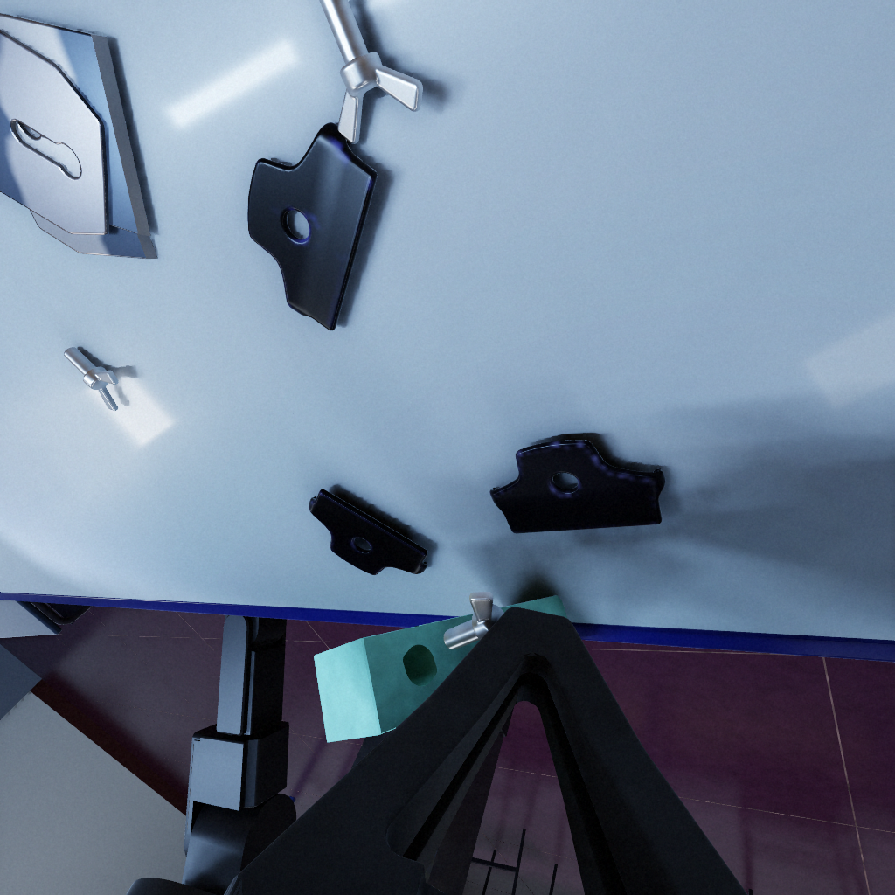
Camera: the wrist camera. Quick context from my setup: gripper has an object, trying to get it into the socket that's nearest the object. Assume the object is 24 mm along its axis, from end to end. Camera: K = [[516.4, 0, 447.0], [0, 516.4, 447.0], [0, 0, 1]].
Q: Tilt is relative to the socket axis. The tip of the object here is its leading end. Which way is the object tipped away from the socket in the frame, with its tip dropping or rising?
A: dropping
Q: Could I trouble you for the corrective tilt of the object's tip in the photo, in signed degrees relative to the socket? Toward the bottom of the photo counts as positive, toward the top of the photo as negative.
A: -4°
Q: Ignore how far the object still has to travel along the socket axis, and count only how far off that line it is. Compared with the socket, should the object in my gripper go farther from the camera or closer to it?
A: It should go closer to the camera.
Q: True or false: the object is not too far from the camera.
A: False
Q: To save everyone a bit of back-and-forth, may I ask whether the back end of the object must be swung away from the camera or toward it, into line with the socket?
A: Toward
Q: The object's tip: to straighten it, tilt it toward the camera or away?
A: Away, by 3°.
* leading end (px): (449, 640)
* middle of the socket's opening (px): (420, 664)
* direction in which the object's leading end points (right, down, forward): [-0.66, 0.49, 0.57]
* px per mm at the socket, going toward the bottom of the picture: 4.2
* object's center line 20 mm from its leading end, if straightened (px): (507, 622)
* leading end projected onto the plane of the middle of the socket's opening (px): (424, 647)
